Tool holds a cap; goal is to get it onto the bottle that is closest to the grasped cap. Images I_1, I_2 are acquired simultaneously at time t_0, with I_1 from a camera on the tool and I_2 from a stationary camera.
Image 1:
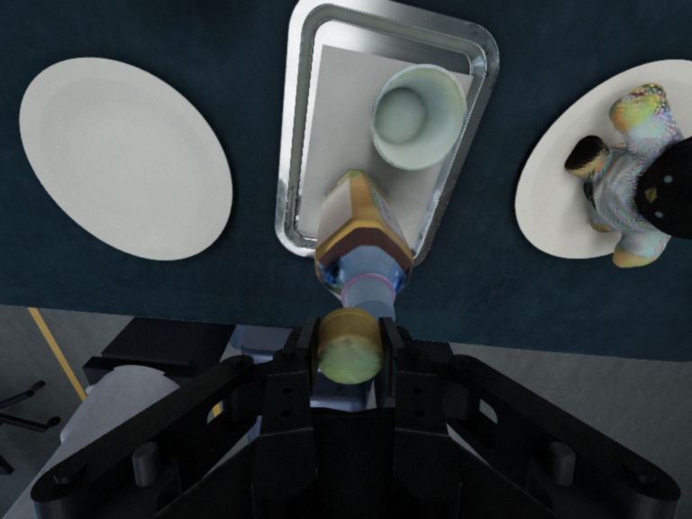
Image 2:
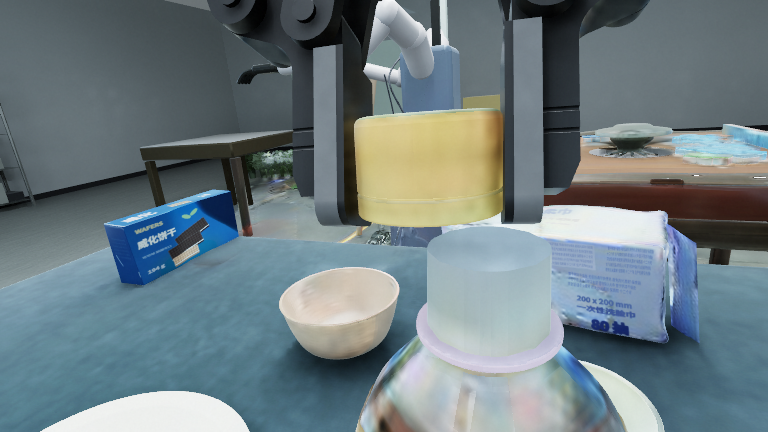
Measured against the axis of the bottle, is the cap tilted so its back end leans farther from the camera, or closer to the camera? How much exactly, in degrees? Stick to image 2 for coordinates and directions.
4° farther

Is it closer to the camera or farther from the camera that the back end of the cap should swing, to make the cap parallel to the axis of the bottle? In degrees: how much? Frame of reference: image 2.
4° closer

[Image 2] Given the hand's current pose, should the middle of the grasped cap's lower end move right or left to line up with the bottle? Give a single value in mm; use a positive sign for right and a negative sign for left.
13

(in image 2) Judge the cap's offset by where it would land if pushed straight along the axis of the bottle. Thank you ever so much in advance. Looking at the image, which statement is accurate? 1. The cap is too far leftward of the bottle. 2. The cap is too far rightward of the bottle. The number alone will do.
1
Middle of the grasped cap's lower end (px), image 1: [349, 331]
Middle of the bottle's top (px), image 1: [371, 319]
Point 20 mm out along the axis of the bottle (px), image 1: [374, 346]
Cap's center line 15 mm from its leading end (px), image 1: [349, 352]
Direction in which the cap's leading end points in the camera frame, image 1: [-0.01, -0.44, 0.90]
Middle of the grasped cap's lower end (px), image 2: [429, 209]
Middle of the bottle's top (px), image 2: [487, 245]
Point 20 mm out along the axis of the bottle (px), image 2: [486, 157]
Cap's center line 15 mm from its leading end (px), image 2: [426, 142]
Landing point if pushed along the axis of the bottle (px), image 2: [431, 246]
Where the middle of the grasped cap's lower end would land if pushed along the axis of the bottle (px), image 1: [348, 320]

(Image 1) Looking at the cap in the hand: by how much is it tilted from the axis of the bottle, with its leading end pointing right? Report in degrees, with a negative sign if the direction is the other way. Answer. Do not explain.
0
